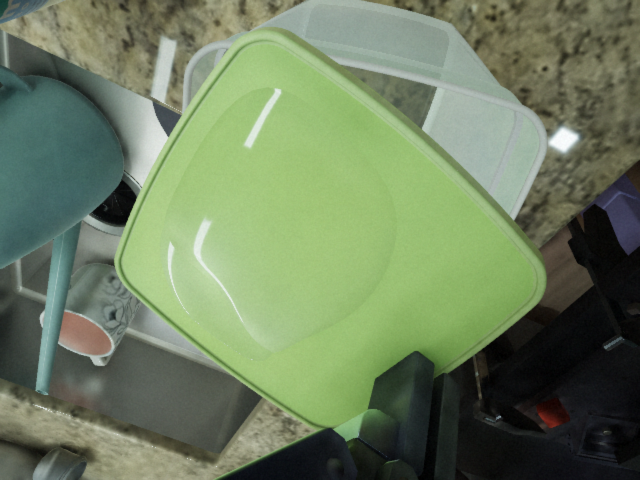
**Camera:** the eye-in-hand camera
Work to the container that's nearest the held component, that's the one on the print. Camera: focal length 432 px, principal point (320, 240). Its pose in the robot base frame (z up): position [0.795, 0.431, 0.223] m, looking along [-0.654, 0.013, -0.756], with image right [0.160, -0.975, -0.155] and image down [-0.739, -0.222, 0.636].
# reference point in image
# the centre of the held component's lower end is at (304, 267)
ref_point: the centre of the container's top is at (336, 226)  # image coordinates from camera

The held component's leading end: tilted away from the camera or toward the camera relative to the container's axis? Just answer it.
Away

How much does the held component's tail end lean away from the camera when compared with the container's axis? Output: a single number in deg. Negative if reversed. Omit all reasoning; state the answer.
-10

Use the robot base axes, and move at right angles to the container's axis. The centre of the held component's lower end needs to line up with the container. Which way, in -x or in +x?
+x

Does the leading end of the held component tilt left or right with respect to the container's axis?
Right

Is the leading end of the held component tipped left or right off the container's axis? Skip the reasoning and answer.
Right

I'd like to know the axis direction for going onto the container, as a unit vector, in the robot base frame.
[0.00, 0.00, -1.00]

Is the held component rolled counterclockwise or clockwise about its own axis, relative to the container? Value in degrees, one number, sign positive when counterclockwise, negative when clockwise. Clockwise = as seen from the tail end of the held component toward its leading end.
-25

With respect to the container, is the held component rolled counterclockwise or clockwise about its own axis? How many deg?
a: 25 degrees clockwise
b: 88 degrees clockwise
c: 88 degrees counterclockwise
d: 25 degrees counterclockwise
a

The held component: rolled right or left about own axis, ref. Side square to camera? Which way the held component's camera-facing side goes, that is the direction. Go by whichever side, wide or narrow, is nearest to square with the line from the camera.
Right

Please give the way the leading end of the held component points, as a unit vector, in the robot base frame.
[-0.17, -0.14, -0.98]

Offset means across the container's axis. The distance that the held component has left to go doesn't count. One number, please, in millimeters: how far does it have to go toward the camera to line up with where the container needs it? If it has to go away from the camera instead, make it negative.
+6.6 mm

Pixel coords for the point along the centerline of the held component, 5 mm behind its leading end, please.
(300, 276)

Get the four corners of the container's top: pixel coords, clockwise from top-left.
(171, 19), (583, 111), (438, 353), (188, 295)

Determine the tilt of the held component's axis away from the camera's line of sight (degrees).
36 degrees

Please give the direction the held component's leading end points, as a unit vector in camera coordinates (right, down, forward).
[0.26, -0.46, 0.85]

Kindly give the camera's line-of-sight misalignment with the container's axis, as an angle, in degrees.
39 degrees

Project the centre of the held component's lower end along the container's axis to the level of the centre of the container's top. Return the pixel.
(313, 235)

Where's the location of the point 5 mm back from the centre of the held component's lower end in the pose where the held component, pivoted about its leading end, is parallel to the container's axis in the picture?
(302, 278)

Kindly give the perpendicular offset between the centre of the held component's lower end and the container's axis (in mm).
9.5 mm
